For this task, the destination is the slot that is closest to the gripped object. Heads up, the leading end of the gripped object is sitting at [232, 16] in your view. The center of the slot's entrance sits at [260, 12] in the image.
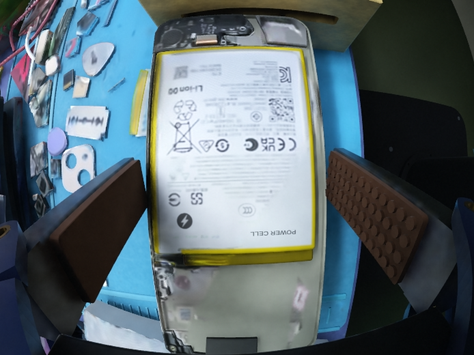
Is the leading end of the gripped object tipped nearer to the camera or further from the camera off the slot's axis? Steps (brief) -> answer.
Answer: Leading end at [232, 16]
50 mm back along its center line: [233, 104]
If it were straight, that would be at [229, 106]
The difference has a component of 2.2 px nearer to the camera
At about 0.66 px/mm, that's 2.2 / 0.66 = 3.3 mm
Its rear end leans asin(3.3 / 50) = 4° that way, so its leading end points further from the camera
=> Further
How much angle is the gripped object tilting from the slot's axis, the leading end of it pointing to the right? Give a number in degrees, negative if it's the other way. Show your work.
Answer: Leading end at [232, 16]
50 mm back along its center line: [233, 104]
If it were straight, that would be at [229, 106]
The difference has a component of 4.4 px to the right
At about 2.35 px/mm, that's 4.4 / 2.35 = 1.9 mm
Its rear end leans asin(1.9 / 50) = 2° that way, so its leading end points to the left
=> -2
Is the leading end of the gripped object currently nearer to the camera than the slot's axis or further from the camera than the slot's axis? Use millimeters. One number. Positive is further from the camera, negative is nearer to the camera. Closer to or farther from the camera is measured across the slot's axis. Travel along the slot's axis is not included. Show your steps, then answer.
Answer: Leading end at [232, 16], slot at [260, 12]
Gap along the axis ≈ 1.3 mm
Pushed straight in, it lands at [232, 14]
Its miss has a component of 1.7 px further from the camera
Scale that way ≈ 1.16 px/mm
Offset = 1.7 / 1.16 = 1.5 mm
=> +1.5
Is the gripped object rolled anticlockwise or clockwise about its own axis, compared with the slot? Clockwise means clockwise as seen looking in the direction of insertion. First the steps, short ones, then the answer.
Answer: Across its leading end, its midline runs from [167, 21] to [297, 19]
Matched to the slot, that would run from [169, 24] to [298, 16]
So it's rolled about 5° clockwise
=> Clockwise
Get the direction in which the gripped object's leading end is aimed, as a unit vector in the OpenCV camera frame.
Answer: [-0.02, -1.00, -0.04]
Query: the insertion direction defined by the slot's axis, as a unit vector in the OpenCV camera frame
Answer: [0.02, -0.99, -0.11]
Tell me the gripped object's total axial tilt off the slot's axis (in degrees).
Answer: 4
